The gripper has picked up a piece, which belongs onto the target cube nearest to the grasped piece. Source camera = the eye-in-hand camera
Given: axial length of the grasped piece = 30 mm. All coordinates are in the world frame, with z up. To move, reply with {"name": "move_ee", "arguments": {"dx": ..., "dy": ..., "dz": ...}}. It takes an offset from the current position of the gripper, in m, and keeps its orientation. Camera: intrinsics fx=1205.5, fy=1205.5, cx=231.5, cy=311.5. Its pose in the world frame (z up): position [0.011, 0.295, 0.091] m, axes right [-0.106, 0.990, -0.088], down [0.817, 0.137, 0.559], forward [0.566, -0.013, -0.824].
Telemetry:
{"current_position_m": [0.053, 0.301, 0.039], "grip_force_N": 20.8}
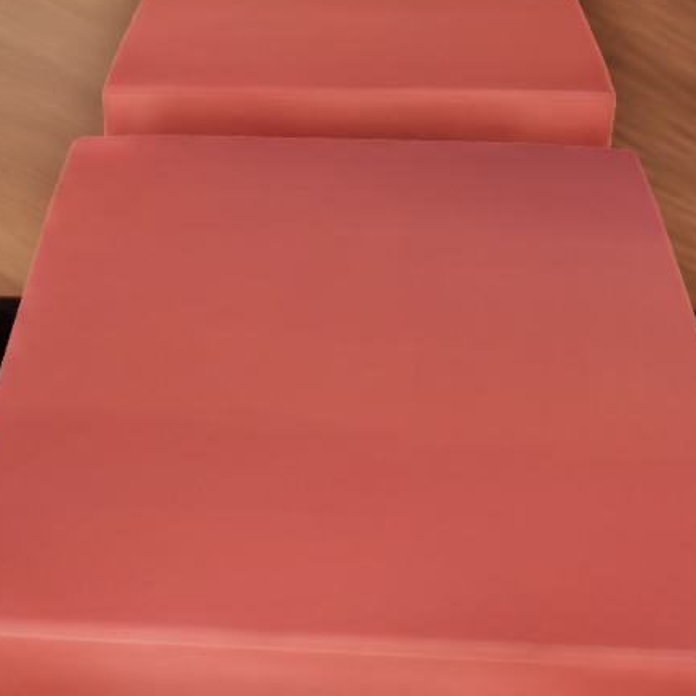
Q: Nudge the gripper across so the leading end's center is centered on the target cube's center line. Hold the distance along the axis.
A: {"name": "move_ee", "arguments": {"dx": 0.000, "dy": 0.001, "dz": 0.000}}
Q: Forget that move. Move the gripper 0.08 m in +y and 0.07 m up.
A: {"name": "move_ee", "arguments": {"dx": 0.000, "dy": 0.080, "dz": 0.070}}
